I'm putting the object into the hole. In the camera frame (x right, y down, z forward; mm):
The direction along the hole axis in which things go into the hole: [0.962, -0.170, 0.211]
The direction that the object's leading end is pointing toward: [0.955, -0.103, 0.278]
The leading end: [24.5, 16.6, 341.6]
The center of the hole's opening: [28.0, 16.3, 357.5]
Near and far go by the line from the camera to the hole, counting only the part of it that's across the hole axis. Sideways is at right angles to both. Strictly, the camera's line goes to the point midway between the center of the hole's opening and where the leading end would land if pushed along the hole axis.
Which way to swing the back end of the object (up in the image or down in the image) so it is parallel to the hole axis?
Down
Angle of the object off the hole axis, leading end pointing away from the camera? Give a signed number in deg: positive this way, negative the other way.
4
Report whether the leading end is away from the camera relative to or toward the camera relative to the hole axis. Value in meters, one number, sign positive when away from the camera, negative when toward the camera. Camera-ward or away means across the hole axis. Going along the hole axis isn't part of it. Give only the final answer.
-0.0147
